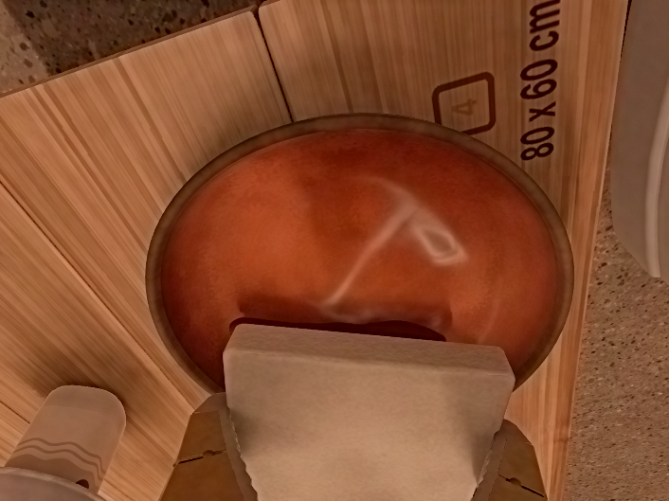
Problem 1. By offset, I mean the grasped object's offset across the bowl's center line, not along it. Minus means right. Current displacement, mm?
-2.8 mm

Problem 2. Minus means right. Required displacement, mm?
2.8 mm

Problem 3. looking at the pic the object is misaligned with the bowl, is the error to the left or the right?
to the right

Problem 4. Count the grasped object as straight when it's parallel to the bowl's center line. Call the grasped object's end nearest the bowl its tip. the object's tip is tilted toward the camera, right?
no

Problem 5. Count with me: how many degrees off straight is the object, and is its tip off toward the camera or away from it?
12.8 degrees, away from the camera.

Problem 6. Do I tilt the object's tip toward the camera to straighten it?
Yes.

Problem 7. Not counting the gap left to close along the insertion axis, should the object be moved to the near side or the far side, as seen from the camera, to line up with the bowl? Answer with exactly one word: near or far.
far

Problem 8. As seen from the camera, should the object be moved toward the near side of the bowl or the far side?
far
